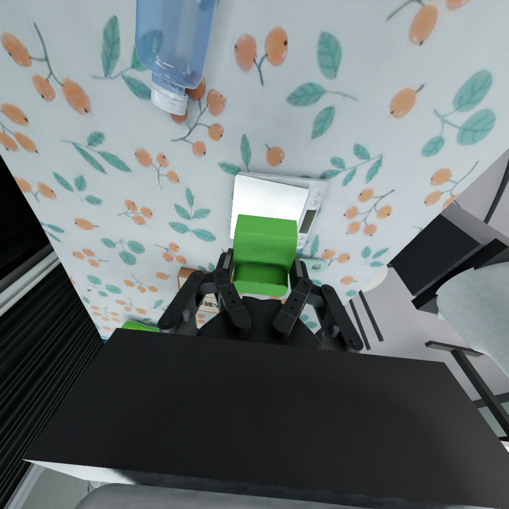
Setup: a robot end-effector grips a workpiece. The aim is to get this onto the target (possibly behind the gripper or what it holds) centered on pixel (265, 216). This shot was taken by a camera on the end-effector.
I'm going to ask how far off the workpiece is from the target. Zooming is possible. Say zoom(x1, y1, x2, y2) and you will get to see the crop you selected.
zoom(170, 120, 360, 310)
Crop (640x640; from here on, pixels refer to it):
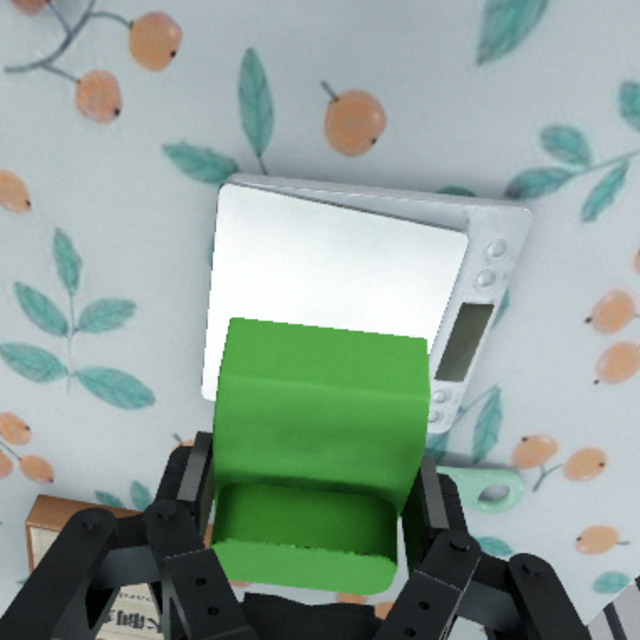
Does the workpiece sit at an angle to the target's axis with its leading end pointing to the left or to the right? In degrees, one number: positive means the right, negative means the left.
+2
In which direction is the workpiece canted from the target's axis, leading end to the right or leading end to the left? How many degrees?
2° right
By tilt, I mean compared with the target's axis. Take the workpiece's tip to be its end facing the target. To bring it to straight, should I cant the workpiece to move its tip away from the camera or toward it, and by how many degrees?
Tip away from the camera, 12°
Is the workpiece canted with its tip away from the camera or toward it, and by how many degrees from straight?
Tip toward the camera, 12°
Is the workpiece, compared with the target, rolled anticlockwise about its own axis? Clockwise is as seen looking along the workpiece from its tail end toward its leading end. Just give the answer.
yes
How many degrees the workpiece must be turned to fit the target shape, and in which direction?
4° clockwise
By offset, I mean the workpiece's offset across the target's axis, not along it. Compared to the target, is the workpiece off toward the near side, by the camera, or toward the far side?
Toward the near side, 4.7 mm.
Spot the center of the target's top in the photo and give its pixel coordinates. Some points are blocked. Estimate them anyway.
[322, 323]
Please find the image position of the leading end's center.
[318, 393]
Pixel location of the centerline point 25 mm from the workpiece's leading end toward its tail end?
[313, 450]
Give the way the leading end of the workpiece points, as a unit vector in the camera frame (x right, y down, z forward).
[0.09, -0.79, 0.60]
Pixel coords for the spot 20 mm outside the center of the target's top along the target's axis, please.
[321, 348]
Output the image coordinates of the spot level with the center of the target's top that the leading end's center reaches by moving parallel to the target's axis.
[321, 313]
